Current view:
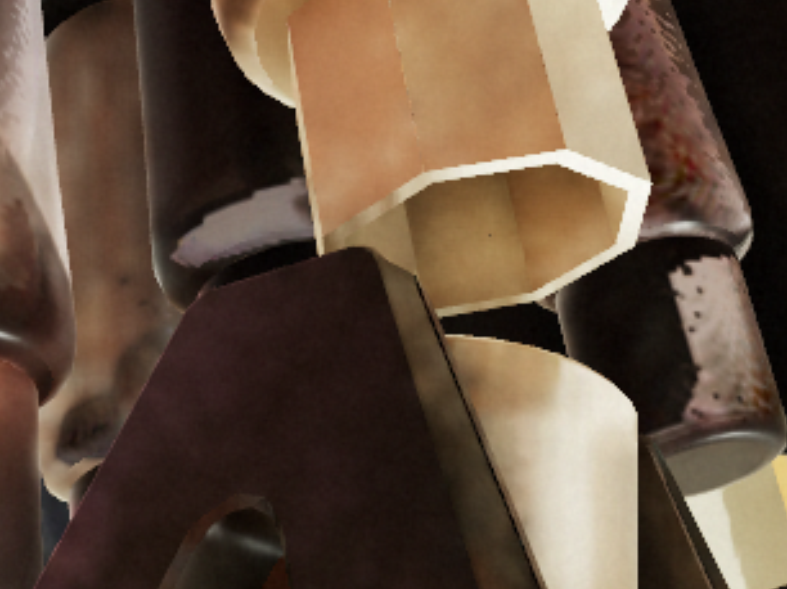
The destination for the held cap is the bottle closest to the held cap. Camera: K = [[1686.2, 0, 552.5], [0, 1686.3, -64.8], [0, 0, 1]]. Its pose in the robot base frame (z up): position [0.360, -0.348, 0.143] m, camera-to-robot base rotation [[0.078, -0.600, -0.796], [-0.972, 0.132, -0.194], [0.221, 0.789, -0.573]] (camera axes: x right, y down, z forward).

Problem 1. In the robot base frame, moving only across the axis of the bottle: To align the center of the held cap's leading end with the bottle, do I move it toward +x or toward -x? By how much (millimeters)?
6.7 mm +x
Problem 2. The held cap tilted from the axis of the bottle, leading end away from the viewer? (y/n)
yes
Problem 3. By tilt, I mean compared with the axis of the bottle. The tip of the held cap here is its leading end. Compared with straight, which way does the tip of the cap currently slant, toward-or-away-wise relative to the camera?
Away from the camera
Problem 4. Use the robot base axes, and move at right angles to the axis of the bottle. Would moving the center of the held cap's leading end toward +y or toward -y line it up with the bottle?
-y
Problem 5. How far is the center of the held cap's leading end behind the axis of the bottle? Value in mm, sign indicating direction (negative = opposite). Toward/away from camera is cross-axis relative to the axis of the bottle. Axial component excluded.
6.0
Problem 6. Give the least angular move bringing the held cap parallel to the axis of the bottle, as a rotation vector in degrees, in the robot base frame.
[13, -1, 0]
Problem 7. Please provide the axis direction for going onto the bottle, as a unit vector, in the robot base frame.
[0.00, 0.00, -1.00]
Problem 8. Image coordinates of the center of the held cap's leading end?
[424, 412]
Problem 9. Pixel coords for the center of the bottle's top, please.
[486, 241]
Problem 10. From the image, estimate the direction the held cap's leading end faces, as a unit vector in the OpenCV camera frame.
[-0.01, -0.79, 0.62]
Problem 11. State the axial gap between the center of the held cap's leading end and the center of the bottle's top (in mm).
7.9
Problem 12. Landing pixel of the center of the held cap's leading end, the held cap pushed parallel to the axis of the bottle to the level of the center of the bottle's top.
[403, 300]
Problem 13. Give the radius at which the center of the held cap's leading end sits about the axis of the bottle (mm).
8.6
